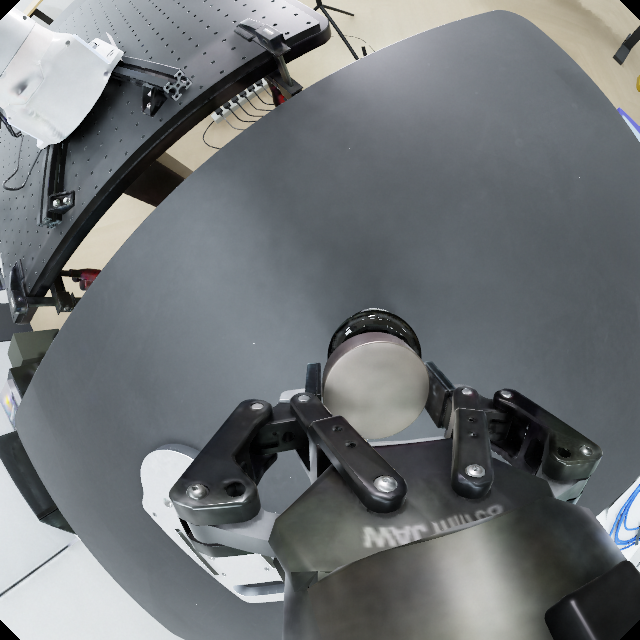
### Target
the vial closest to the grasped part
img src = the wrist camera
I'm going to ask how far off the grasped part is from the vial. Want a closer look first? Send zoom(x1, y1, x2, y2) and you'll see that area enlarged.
zoom(290, 280, 440, 430)
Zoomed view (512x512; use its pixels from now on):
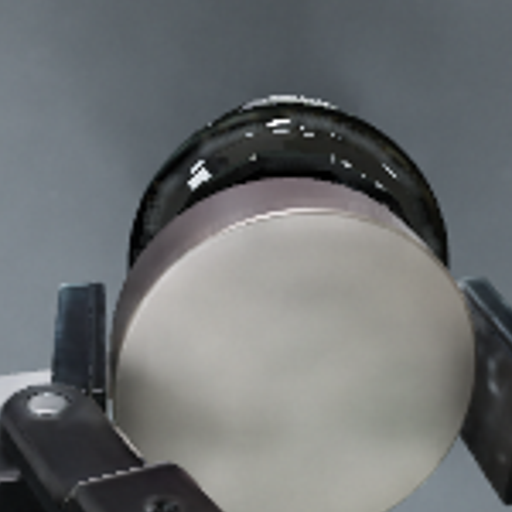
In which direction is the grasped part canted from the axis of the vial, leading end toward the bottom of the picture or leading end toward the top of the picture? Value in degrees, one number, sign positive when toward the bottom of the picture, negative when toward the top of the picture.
-9
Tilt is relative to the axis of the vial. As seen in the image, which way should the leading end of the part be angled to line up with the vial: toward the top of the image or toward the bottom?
bottom
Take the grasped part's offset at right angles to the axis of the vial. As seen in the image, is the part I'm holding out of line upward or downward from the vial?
downward
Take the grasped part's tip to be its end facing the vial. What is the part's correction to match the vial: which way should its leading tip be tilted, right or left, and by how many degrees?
Right, 10 degrees
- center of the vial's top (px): [290, 296]
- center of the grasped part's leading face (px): [280, 341]
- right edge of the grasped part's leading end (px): [441, 331]
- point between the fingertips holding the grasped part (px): [271, 325]
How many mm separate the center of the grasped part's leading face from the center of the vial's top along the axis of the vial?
Can't tell exactly from nearly end-on: about 0 to 18 mm. A side view would help.
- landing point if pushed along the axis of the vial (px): [280, 326]
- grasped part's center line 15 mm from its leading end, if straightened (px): [280, 366]
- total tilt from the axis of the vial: 14°
